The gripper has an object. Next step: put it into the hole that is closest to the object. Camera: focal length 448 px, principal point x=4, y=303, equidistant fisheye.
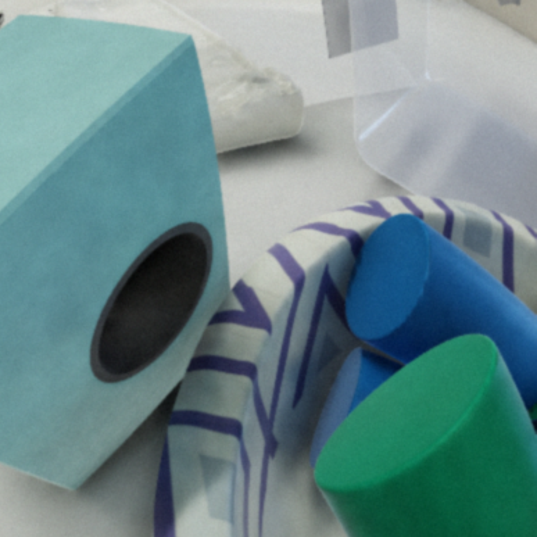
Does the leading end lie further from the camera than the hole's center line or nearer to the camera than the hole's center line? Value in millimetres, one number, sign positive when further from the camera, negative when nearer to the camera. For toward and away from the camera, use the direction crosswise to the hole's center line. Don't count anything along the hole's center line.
-12.8

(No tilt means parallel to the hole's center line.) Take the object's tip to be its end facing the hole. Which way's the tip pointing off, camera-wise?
Toward the camera.

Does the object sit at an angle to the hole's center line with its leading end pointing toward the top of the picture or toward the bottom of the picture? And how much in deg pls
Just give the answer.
up, 17.7 deg

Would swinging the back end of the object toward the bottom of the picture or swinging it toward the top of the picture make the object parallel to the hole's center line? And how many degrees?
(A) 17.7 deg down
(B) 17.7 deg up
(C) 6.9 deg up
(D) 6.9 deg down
B
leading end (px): x=402, y=407
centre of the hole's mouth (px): x=158, y=307
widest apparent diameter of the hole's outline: 164 px
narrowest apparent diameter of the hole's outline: 70 px
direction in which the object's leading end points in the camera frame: [-0.53, -0.77, 0.34]
